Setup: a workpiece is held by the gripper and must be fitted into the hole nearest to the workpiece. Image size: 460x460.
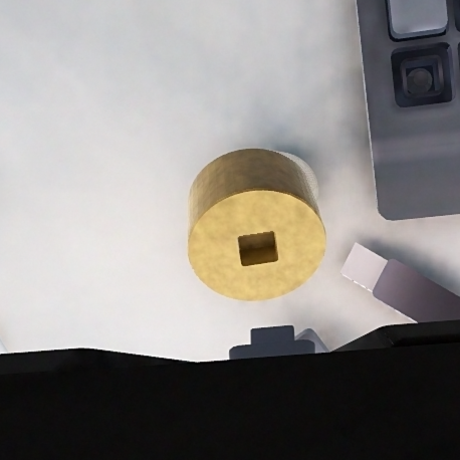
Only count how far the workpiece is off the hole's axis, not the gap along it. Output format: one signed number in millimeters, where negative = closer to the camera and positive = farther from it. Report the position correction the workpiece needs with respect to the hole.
3.5
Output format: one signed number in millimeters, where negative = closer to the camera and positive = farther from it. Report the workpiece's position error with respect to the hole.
-3.5
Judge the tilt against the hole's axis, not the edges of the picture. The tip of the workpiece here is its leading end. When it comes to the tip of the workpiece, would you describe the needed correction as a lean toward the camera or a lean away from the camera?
Away
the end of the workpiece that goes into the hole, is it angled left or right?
right
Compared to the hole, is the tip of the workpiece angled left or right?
Right.
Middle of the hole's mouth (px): [258, 249]
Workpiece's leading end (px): [273, 339]
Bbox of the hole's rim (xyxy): [236, 230, 278, 266]
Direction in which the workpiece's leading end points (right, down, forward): [-0.05, -0.68, 0.73]
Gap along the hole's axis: 34.8 mm
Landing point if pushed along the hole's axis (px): [257, 237]
